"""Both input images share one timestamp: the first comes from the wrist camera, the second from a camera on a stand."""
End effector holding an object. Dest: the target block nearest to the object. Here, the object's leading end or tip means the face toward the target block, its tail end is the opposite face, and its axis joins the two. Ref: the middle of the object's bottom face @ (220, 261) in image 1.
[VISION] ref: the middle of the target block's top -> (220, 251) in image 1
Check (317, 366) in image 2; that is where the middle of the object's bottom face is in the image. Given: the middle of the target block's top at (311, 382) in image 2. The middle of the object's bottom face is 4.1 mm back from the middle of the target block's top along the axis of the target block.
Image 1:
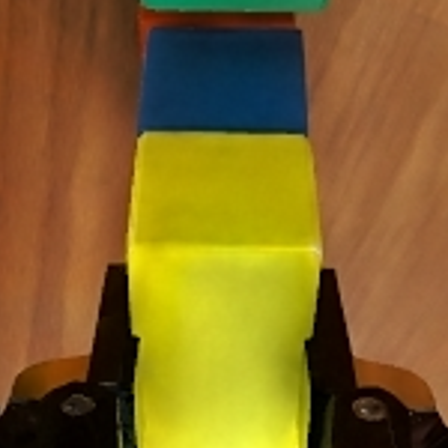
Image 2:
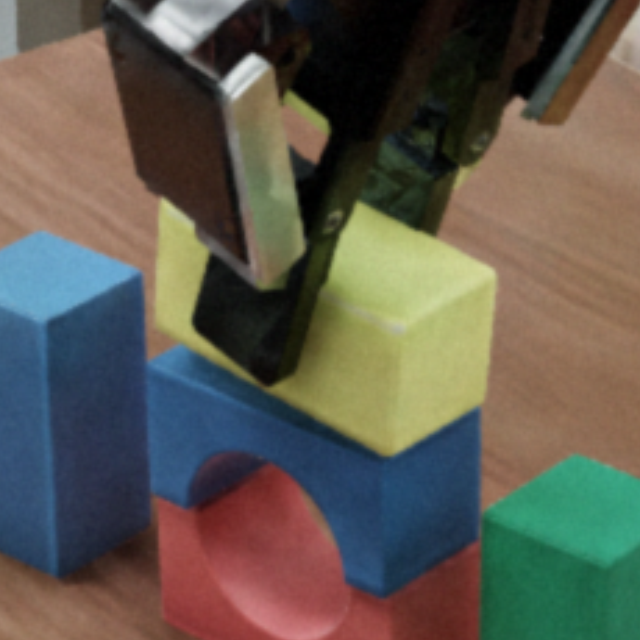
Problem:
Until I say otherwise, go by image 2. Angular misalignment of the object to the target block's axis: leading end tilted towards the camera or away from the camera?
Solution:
away
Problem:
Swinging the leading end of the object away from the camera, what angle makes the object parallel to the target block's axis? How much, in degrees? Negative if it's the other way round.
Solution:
-4
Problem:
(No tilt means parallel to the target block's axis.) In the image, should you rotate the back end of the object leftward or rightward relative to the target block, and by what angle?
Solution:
Leftward, 4°
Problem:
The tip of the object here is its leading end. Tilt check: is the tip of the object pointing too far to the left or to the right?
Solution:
left
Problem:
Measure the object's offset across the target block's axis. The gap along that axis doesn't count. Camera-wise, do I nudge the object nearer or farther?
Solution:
farther
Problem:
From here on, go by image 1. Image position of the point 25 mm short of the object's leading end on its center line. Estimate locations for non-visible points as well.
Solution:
(219, 363)
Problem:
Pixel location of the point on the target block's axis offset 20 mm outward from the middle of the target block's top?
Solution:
(218, 336)
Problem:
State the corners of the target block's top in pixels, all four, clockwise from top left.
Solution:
(134, 129), (311, 132), (287, 347), (148, 345)
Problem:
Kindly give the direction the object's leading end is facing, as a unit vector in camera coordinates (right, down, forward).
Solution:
[0.02, -0.68, 0.73]
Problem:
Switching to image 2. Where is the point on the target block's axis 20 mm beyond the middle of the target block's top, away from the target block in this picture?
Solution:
(310, 288)
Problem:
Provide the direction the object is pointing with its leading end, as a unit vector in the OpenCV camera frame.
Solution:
[-0.06, 0.81, 0.59]
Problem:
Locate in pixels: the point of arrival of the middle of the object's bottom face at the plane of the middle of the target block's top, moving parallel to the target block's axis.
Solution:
(318, 385)
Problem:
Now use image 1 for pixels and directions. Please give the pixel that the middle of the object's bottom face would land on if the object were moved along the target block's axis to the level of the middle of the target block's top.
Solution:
(220, 245)
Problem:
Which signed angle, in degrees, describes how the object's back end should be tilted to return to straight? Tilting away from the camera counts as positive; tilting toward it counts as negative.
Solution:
+6°
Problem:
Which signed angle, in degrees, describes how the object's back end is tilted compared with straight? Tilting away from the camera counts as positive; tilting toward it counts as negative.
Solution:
-6°
